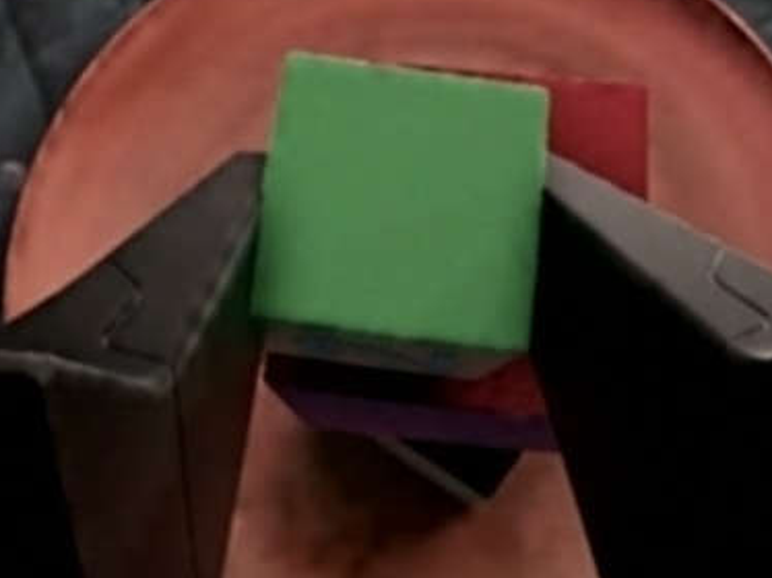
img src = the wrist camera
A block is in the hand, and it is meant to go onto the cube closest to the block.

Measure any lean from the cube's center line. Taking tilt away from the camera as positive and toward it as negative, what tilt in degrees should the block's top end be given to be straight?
+4°

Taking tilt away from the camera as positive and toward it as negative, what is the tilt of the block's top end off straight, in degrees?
-4°

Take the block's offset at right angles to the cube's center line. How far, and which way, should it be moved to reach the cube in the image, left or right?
11.8 mm right

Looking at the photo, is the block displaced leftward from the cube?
Yes

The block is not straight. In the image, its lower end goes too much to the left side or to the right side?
left

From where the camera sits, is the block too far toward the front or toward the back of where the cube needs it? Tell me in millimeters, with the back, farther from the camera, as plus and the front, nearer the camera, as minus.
-6.0 mm

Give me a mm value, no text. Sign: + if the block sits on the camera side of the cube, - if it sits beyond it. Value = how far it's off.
6.0

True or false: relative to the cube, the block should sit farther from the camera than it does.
True

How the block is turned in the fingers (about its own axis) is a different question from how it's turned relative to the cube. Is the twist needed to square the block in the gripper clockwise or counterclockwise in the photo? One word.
counterclockwise

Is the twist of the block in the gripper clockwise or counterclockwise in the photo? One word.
clockwise
